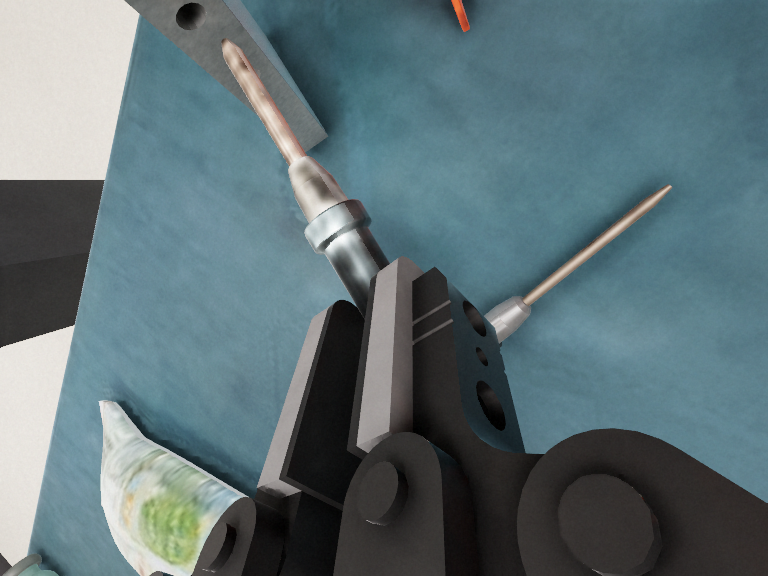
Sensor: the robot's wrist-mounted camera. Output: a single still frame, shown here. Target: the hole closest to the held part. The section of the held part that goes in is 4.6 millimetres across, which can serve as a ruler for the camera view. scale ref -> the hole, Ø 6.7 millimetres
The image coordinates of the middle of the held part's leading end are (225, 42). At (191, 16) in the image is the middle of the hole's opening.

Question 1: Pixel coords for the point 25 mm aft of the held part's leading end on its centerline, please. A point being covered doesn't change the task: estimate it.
(280, 131)
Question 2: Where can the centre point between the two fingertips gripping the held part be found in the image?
(388, 337)
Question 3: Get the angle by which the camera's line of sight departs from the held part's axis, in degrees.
47.4
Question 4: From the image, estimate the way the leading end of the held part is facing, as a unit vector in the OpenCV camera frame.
[-0.52, -0.85, 0.09]
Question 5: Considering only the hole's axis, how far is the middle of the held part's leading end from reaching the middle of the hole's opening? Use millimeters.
3.7 mm
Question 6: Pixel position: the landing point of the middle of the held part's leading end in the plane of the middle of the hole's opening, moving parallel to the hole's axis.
(216, 28)
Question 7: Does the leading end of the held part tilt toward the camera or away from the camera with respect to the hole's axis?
away
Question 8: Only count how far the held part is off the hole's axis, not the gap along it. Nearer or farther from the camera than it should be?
farther
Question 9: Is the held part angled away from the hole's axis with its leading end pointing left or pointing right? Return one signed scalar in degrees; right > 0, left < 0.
+0.8
